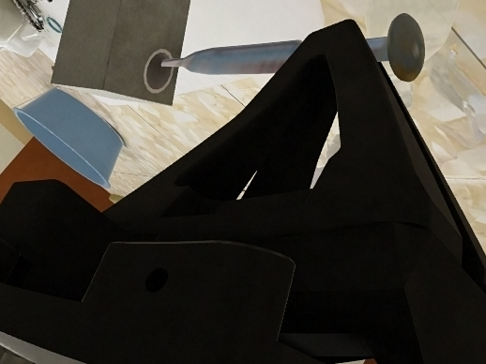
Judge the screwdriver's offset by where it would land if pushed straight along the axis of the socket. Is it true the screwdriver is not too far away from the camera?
No
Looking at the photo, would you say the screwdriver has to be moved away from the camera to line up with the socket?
No
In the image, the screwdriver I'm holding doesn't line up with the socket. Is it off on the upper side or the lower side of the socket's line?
upper
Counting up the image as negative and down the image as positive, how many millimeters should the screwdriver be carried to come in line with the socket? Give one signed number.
+3.2 mm
